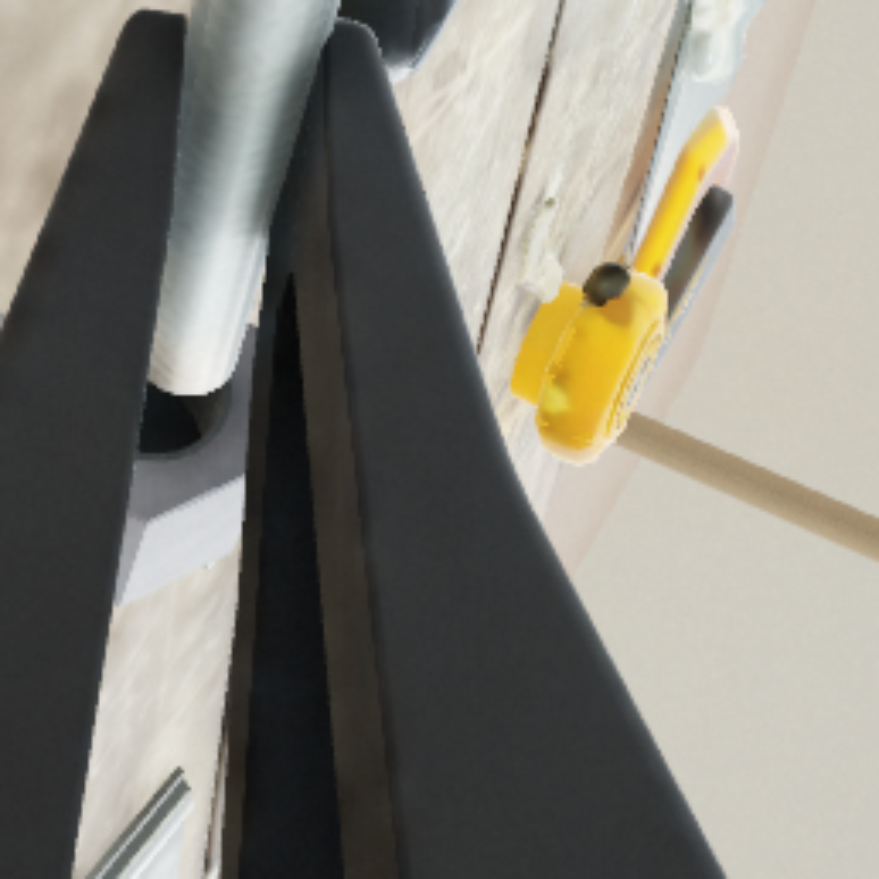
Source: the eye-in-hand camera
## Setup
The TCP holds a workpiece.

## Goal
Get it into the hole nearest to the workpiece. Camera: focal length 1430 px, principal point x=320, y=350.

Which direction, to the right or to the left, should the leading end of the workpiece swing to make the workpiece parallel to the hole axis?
Left
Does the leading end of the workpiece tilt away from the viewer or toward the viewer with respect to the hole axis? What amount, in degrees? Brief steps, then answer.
Leading end at x=184, y=355
30 mm back along its center line: x=242, y=113
If it were straight, that would be at x=252, y=137
The difference has a component of 20.8 px away from the viewer
At about 12.35 px/mm, that's 20.8 / 12.35 = 1.7 mm
Its back end leans asin(1.7 / 30) = 3° that way, so its leading end points toward the viewer
Answer: 3° toward
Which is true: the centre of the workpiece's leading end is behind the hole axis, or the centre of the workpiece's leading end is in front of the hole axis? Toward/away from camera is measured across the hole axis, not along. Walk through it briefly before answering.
Leading end at x=184, y=355, hole at x=151, y=387
Gap along the axis ≈ 10.2 mm
Pushed straight in, it lands at x=167, y=409
Its miss has a component of 17.2 px toward the viewer
Scale that way ≈ 10.14 px/mm
Offset = 17.2 / 10.14 = 1.7 mm
Answer: In front
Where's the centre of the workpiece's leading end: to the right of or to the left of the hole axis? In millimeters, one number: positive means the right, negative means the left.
1.9
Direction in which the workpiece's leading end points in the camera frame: [-0.20, 0.52, 0.83]
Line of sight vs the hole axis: 27°
